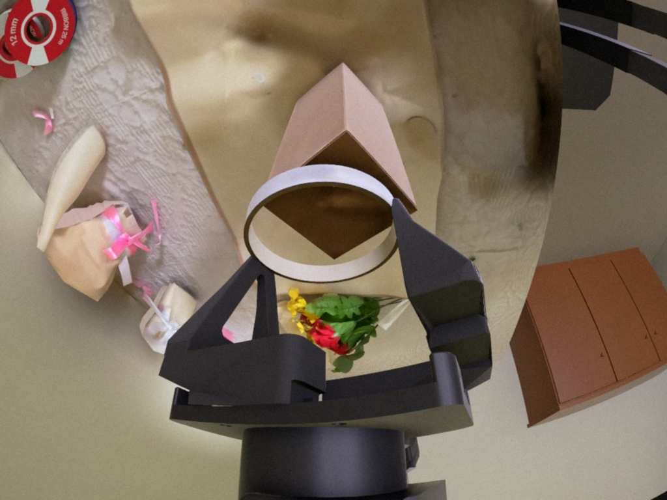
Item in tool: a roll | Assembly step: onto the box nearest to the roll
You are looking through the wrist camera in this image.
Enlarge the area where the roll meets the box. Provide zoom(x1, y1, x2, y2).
zoom(110, 0, 430, 320)
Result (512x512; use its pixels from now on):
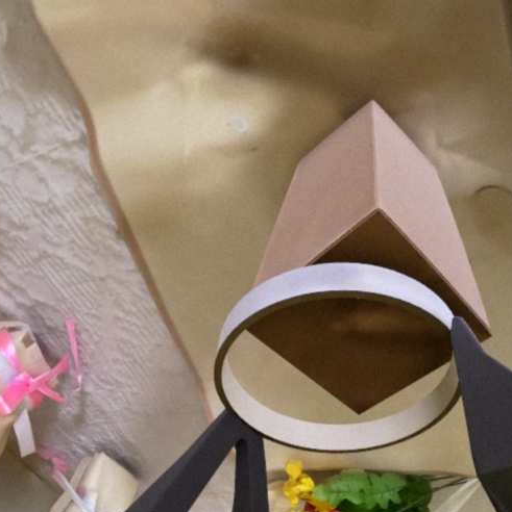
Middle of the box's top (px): (367, 329)
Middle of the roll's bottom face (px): (340, 360)
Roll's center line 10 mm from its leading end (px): (340, 384)
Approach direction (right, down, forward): [0.02, -0.72, 0.69]
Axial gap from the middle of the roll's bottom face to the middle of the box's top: 9 mm
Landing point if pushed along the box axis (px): (341, 343)
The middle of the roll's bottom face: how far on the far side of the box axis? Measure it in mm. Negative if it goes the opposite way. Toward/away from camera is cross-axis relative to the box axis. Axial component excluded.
7
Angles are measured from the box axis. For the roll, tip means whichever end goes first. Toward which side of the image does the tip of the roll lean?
Left
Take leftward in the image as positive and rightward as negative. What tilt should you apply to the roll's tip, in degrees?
-3°
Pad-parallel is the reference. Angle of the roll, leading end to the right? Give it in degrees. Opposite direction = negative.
0
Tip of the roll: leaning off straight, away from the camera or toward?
Toward
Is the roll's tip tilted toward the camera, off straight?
Yes.
